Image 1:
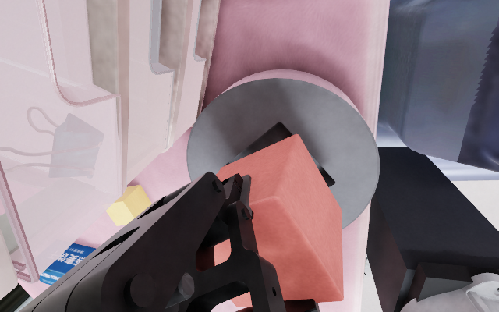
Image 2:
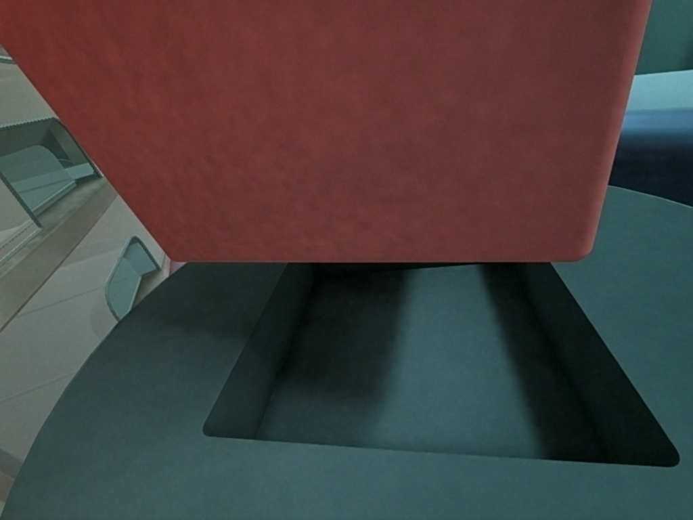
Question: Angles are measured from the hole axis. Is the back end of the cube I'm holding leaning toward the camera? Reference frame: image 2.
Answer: Yes.
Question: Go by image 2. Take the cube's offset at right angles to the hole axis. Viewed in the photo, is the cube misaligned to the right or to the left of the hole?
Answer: Left
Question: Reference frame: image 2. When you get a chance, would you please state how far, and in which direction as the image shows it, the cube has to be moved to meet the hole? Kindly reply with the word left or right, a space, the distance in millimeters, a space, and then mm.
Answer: right 2.0 mm
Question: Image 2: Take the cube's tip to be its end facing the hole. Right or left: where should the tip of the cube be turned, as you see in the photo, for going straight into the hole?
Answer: left
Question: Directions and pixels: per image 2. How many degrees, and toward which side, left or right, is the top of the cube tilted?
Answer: 4.2 degrees, left
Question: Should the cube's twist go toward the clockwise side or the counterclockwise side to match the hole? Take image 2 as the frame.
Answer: counterclockwise
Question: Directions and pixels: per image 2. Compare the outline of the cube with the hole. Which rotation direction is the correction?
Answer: Counterclockwise
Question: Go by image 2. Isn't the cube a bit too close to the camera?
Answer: No
